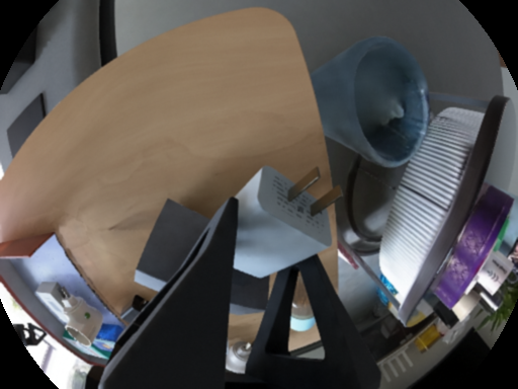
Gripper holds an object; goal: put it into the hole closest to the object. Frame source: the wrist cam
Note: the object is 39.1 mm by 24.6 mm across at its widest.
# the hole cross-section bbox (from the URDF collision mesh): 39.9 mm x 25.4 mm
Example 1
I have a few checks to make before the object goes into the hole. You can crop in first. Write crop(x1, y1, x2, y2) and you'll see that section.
crop(160, 120, 370, 330)
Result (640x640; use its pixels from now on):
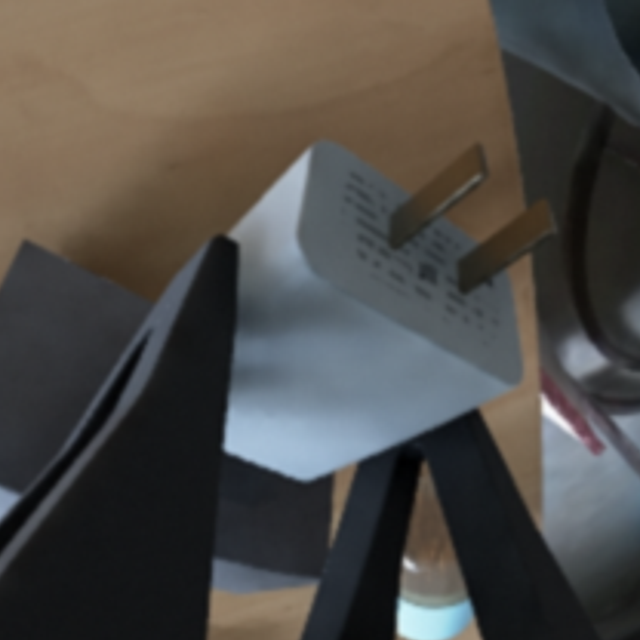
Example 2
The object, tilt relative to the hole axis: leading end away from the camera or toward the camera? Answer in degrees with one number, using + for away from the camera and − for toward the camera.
0
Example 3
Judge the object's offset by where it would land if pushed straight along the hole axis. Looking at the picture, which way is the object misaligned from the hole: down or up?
Up
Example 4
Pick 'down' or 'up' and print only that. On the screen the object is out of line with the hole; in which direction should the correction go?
down
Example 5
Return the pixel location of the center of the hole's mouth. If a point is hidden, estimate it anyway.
[201, 431]
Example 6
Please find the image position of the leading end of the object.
[238, 394]
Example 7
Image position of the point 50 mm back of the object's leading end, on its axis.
[438, 254]
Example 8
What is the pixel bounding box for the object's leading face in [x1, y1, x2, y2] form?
[123, 295, 328, 488]
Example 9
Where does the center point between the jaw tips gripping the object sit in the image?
[323, 316]
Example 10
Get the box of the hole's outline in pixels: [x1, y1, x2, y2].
[95, 343, 286, 514]
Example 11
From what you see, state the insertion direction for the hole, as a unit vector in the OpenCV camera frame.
[-0.58, 0.54, 0.61]
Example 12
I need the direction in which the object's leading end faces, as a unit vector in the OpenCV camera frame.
[-0.58, 0.54, 0.61]
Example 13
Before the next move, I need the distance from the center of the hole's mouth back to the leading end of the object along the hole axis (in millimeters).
17.5 mm
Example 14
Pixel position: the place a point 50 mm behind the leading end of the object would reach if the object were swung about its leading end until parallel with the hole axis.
[436, 255]
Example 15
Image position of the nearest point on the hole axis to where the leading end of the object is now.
[243, 405]
